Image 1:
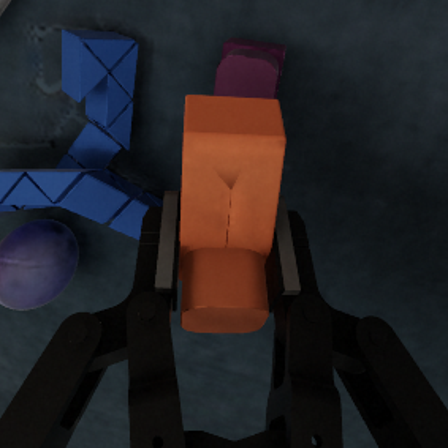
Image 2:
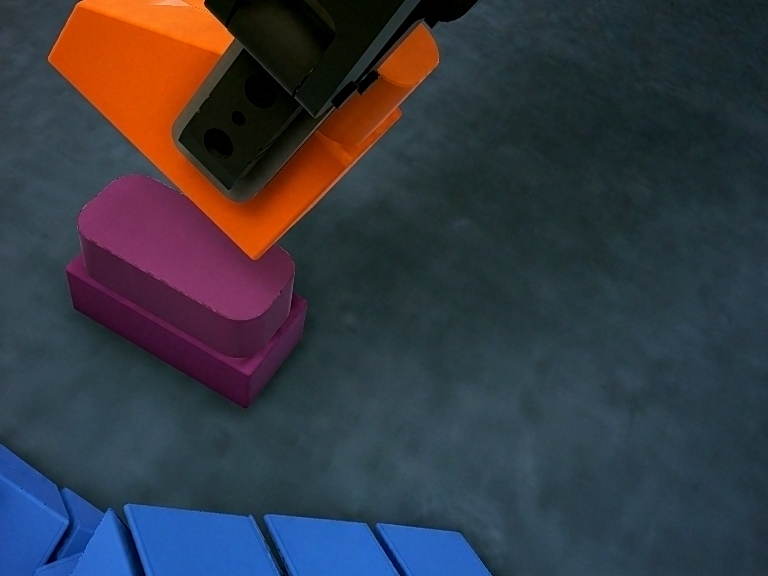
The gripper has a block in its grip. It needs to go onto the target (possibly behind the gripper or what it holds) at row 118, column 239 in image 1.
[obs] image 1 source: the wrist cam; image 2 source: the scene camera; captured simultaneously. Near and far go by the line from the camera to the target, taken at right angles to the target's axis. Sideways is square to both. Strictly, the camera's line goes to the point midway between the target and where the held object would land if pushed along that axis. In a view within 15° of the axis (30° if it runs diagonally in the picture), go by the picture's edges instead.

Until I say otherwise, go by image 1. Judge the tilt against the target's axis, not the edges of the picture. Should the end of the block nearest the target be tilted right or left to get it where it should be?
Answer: right

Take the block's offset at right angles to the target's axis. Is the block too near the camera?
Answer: No

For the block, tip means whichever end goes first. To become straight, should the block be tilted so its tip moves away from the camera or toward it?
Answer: It should be tilted so its tip moves away from the camera.

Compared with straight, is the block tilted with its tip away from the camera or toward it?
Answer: It's tilted with its tip toward the camera.
